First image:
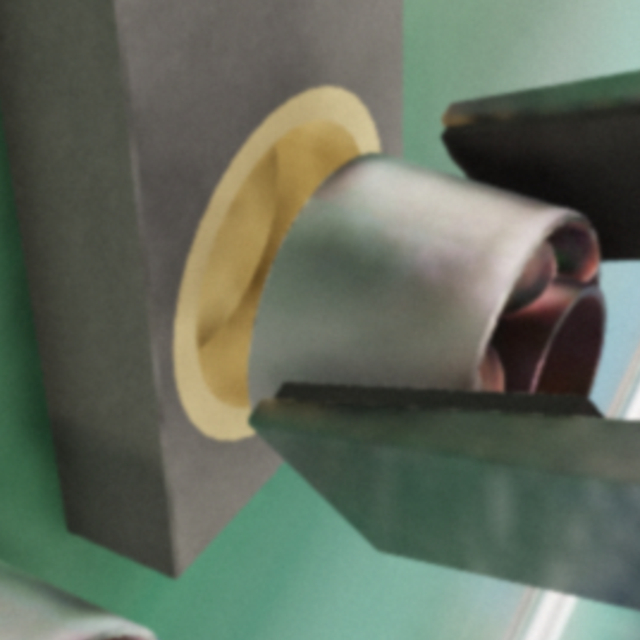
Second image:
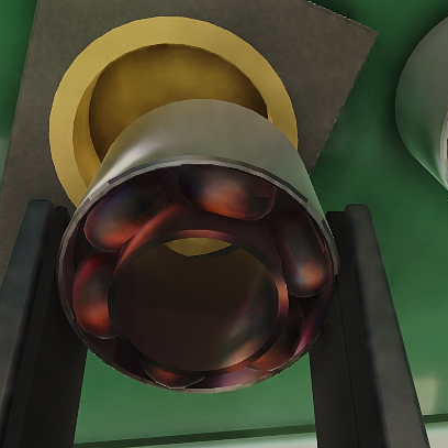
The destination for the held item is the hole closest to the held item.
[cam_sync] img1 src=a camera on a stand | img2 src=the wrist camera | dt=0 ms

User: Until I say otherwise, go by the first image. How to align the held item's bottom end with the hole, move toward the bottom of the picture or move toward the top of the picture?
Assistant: Up

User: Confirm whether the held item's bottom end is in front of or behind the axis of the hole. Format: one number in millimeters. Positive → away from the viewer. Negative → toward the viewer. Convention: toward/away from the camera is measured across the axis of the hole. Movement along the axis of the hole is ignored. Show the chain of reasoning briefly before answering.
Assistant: The first image: leading end at (335, 301), hole at (287, 264)
The second image: leading end at (203, 204), hole at (174, 149)
Let g be the gap along the axis, d the offset away from the first image's camera, and s the offset downward in the first image
s ≈ 2.8 mm
In the first image it looks 8.3 mm out along the axis: 0.89 g + 0.46 d = 8.3
In the second image it looks 10.0 mm out along the axis: 0.33 g - 0.73 d - 0.61 s = 10.0
Solving: g = 14.3 mm, d = -9.6 mm
So: -9.6

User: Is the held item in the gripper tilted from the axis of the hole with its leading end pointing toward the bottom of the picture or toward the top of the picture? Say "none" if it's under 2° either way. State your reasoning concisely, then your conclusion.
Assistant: Leading end at (335, 301)
30 mm back along its center line: (520, 365)
If it were straight, that would be at (520, 367)
The difference has a component of 2.2 px toward the top of the picture
At about 7.28 px/mm, that's 2.2 / 7.28 = 0.3 mm
Its tail end leans asin(0.3 / 30) = 1° that way, so its leading end points toward the bottom of the picture
So: none
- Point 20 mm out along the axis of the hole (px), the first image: (400, 304)
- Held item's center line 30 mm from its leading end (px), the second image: (199, 283)
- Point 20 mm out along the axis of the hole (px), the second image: (168, 183)
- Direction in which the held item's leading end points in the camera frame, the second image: [-0.02, -0.48, 0.88]
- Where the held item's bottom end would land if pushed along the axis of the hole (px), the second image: (204, 179)
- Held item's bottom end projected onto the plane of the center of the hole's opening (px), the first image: (252, 271)
